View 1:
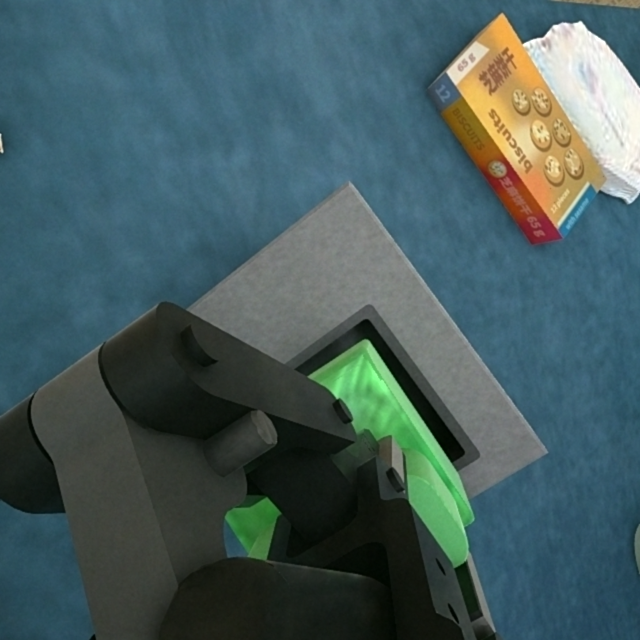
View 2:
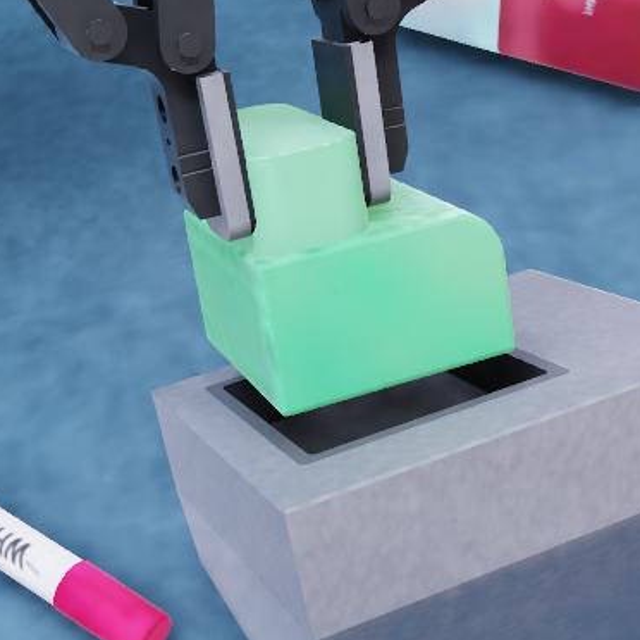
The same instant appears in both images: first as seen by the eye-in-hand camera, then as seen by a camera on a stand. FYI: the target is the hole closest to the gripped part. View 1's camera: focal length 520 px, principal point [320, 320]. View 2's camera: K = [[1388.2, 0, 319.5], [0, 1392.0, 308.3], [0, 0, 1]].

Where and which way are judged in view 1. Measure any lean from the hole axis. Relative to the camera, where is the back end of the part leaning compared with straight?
Toward the camera
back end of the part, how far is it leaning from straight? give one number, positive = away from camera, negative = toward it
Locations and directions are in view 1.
-4°
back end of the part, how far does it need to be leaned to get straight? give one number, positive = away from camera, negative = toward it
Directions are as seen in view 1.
+4°
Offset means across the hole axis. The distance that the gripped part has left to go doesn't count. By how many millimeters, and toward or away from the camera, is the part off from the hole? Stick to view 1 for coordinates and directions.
4.1 mm away from the camera.
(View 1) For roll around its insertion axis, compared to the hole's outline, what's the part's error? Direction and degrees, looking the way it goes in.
Clockwise 2°
